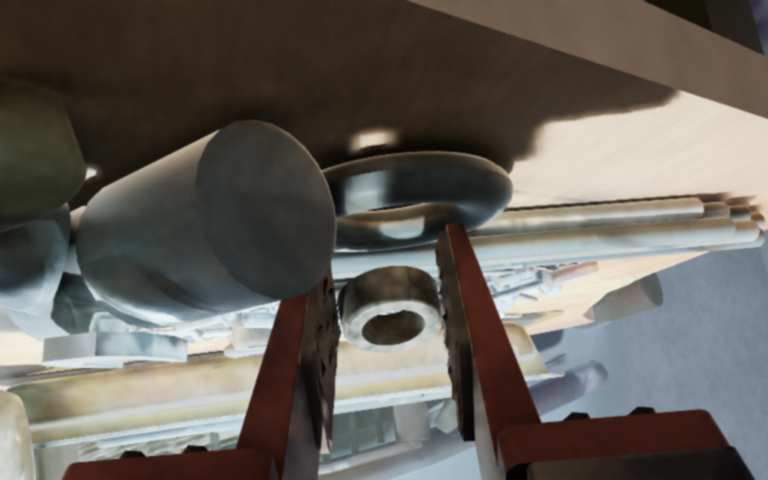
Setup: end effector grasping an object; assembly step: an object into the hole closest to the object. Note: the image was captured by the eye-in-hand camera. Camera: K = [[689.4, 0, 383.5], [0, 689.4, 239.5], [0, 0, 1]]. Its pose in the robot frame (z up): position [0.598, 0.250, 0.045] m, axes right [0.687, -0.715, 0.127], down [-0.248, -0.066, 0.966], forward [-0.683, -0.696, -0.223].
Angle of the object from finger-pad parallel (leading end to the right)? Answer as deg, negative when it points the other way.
-6
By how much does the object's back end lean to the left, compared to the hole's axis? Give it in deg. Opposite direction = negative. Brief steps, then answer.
Leading end at (387, 297)
10 mm back along its center line: (394, 335)
If it were straight, that would be at (393, 341)
The difference has a component of 2.5 px to the right
At about 4.58 px/mm, that's 2.5 / 4.58 = 0.5 mm
Its back end leans asin(0.5 / 10) = 3° that way, so its leading end points to the left
Answer: -3
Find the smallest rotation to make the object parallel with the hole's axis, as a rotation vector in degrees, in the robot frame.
[17, -21, 0]
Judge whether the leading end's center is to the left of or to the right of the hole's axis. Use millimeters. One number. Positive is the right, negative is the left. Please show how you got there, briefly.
Leading end at (387, 297), hole at (396, 228)
Gap along the axis ≈ 13.4 mm
Pushed straight in, it lands at (380, 239)
Its miss has a component of 17.5 px to the left
Scale that way ≈ 4.49 px/mm
Offset = 17.5 / 4.49 = 3.9 mm
Answer: -3.9
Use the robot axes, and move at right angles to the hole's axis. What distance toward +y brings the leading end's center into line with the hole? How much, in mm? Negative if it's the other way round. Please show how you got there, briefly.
Move to the right ≈ 3.9 mm, along [0.72, -0.70, 0.00]
Move further from the camera ≈ -9.0 mm, along [-0.70, -0.72, 0.00]
y: 3.9 × -0.7 + -9.0 × -0.72 = 3.7 mm
Answer: 3.7
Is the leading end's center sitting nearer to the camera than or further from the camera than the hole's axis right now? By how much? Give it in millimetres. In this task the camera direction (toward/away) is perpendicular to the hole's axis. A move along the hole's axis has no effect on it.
Further, 9.0 mm
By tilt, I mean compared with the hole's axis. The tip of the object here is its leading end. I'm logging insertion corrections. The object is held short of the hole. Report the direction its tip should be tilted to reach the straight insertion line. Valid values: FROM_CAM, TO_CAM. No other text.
TO_CAM
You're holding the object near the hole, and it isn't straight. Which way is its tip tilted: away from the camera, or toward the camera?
away
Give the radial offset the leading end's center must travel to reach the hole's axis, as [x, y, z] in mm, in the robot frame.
[9.0, 3.7, 0.0]
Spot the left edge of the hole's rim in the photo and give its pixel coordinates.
(319, 238)
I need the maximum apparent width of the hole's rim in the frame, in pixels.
154 px
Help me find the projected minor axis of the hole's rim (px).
37 px
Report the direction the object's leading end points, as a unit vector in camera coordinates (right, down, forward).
[-0.15, -0.76, 0.63]
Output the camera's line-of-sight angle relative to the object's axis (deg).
56 degrees
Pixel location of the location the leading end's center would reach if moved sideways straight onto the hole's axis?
(404, 289)
